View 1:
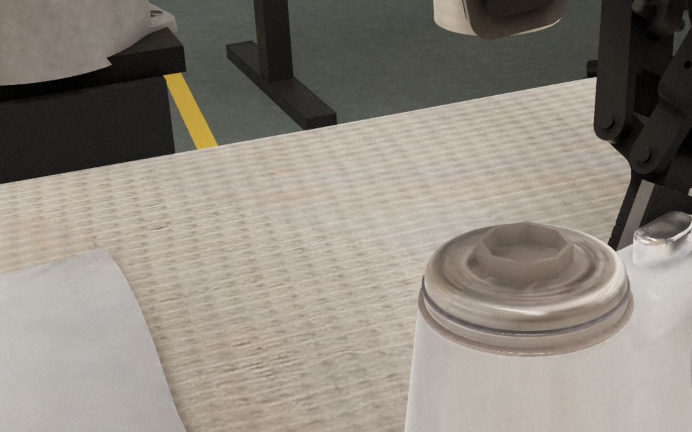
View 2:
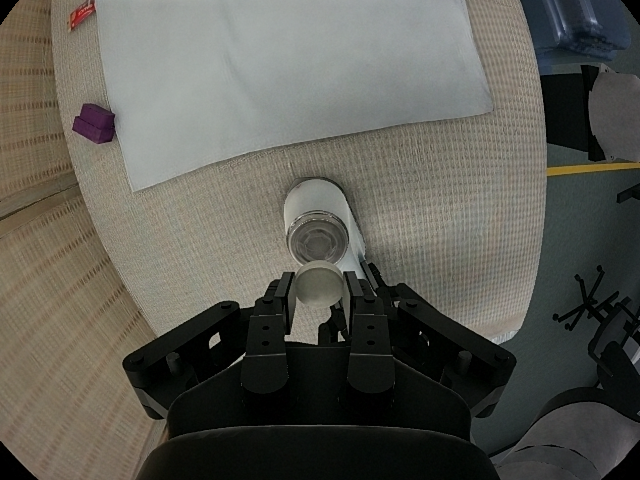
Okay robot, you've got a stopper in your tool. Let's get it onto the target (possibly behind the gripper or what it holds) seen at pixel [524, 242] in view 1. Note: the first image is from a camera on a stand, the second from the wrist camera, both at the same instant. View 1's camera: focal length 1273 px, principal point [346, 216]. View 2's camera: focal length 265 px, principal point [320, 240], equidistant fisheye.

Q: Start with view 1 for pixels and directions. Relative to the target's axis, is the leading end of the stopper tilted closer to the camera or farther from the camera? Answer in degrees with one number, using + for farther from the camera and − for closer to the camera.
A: 1

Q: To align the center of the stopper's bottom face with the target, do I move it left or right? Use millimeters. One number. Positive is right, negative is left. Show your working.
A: Leading end at [497, 15], target at [524, 242]
Gap along the axis ≈ 61.3 mm
Pushed straight on, it lands at [498, 245]
Its miss has a component of 26.1 px left
Scale that way ≈ 3.89 px/mm
Offset = 26.1 / 3.89 = 6.7 mm
Answer: 6.7

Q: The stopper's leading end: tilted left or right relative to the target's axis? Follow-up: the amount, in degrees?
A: 0 degrees

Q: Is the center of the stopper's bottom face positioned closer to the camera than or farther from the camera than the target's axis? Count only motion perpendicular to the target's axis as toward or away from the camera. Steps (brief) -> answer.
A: View 1: leading end at [497, 15], target at [524, 242]
View 2: leading end at [319, 281], target at [317, 248]
Let g be the gap along the axis, d the offset away from view 1's camera, and s the offset to the right in view 1
s ≈ -6.7 mm
In view 1 it looks 53.9 mm out along the axis: 0.89 g + 0.45 d + 0.01 s = 53.9
In view 2 it looks 0.0 mm across the axis (right is positive): 0.97 d - 0.23 s = 0.0
Solving: g = 61.4 mm, d = -1.6 mm
Answer: Closer
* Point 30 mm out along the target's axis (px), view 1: [525, 134]
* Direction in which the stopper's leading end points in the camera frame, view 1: [0.06, 0.89, 0.44]
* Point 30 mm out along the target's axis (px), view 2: [318, 266]
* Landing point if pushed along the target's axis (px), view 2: [317, 240]
